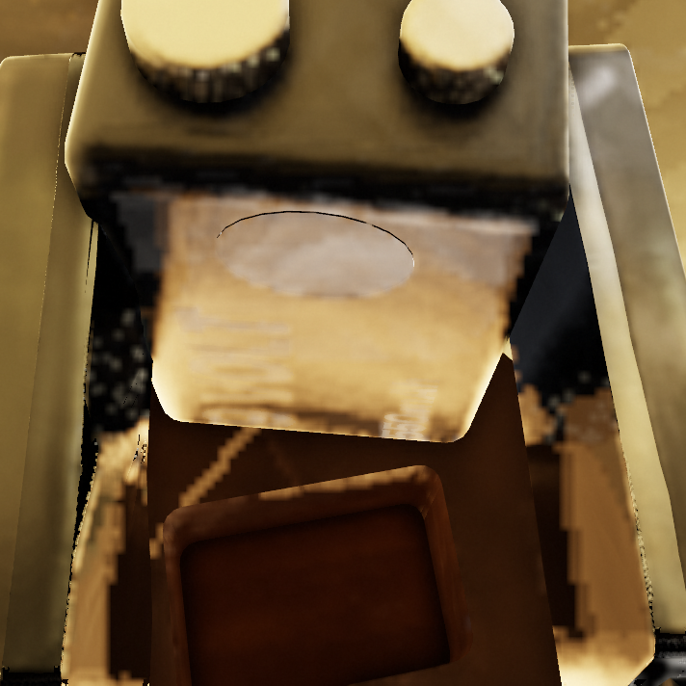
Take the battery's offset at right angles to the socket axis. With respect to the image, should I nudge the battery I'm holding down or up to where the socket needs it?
down
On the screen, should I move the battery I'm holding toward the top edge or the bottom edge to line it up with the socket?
bottom
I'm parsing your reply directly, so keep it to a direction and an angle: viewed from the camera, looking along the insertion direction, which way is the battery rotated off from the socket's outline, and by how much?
clockwise 15°
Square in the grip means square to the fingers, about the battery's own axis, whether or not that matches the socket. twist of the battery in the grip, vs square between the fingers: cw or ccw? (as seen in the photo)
cw
